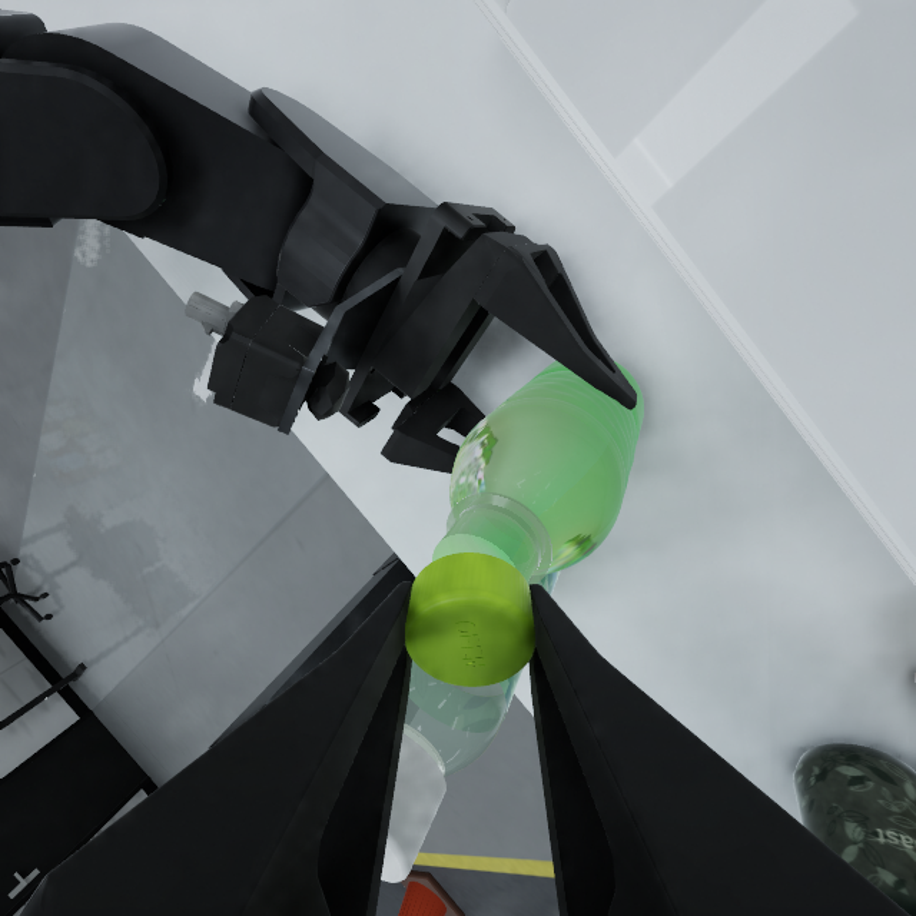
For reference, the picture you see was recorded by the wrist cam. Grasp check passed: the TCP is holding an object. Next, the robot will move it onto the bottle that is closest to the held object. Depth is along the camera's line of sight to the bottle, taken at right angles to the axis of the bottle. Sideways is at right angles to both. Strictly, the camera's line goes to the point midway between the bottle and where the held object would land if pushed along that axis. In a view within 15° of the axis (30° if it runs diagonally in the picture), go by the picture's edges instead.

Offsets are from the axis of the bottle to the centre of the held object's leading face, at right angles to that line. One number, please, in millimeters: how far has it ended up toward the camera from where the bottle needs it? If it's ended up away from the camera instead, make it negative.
-1.7 mm
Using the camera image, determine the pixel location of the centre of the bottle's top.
(474, 576)
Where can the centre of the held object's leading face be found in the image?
(470, 600)
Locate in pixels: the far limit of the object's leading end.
(449, 639)
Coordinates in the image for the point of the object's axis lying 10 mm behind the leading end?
(469, 632)
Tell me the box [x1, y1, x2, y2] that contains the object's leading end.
[410, 552, 531, 642]
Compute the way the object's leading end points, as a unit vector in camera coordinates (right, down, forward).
[0.05, -0.44, 0.89]
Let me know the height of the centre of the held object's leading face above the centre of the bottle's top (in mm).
6.0 mm
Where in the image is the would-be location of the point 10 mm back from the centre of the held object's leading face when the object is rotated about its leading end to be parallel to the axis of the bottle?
(453, 629)
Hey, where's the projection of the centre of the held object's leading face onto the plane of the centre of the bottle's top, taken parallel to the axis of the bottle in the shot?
(479, 585)
